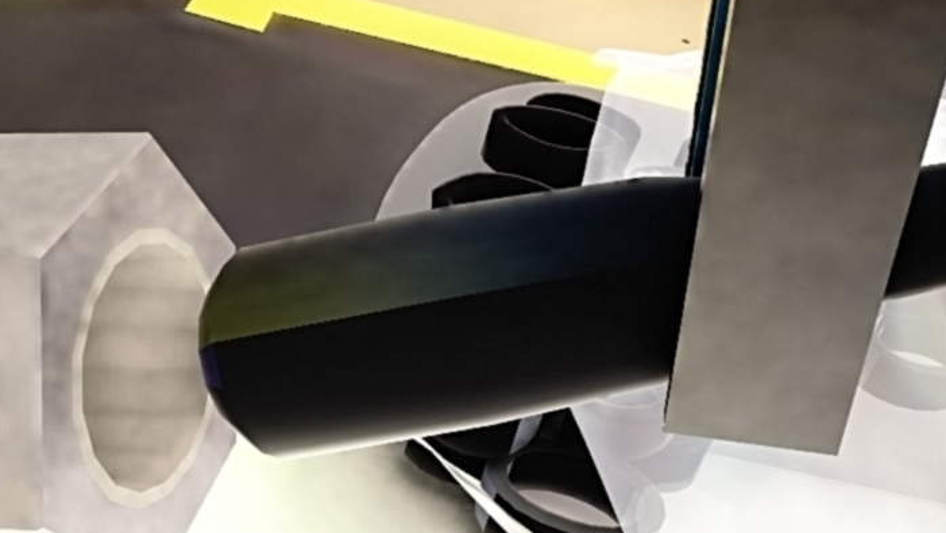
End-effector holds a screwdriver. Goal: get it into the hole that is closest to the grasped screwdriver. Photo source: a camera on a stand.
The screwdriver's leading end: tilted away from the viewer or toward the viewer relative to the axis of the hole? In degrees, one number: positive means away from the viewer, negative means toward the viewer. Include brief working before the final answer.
If it were straight, the screwdriver would be seen about 67° from end-on
It's seen about 60° from end-on
Its back end leans 67 - 60 = 7° toward the viewer, so its leading end points away from the viewer
So: 7

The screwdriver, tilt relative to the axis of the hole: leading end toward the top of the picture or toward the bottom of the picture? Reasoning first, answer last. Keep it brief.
Leading end at [243, 355]
50 mm back along its center line: [646, 279]
If it were straight, that would be at [660, 367]
The difference has a component of 86.0 px toward the top of the picture
At about 9.03 px/mm, that's 86.0 / 9.03 = 9.5 mm
Its back end leans asin(9.5 / 50) = 11° that way, so its leading end points toward the bottom of the picture
So: Down

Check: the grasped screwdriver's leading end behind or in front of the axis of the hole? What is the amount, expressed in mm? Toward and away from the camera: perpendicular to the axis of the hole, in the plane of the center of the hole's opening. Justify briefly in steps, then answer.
Leading end at [243, 355], hole at [154, 365]
Gap along the axis ≈ 13.9 mm
Pushed straight in, it lands at [136, 352]
Its miss has a component of 18.0 px toward the viewer
Scale that way ≈ 3.89 px/mm
Offset = 18.0 / 3.89 = 4.6 mm
So: 4.6 mm in front
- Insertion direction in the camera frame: [-0.98, -0.01, 0.19]
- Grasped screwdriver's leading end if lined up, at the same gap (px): [258, 368]
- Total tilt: 13 degrees
